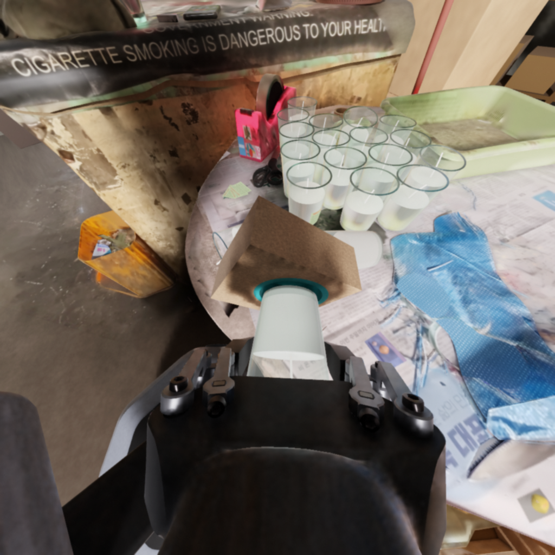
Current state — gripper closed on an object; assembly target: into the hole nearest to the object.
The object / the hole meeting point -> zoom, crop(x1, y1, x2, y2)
crop(200, 250, 360, 410)
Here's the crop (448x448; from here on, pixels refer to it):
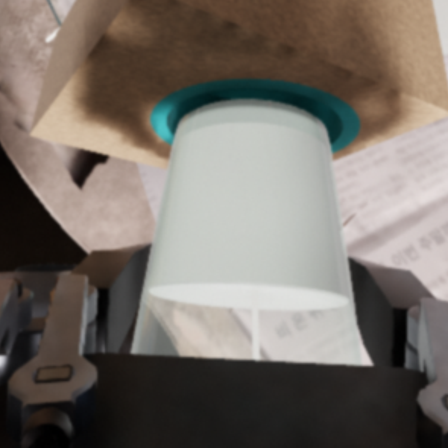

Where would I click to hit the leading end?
(251,131)

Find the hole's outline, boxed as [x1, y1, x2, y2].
[166, 88, 343, 160]

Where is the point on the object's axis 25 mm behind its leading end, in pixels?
(249,200)

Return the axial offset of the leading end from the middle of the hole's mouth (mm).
2 mm

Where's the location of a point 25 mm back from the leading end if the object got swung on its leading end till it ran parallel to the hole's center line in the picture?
(249,200)

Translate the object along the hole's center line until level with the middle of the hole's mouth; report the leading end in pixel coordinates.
(251,126)

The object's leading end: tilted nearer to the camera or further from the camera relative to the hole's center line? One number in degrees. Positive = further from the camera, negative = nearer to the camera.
0

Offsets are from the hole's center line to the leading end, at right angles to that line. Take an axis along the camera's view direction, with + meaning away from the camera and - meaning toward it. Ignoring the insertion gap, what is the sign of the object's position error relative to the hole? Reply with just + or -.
-

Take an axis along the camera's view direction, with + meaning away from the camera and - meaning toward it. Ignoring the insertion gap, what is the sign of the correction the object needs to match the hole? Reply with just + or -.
+
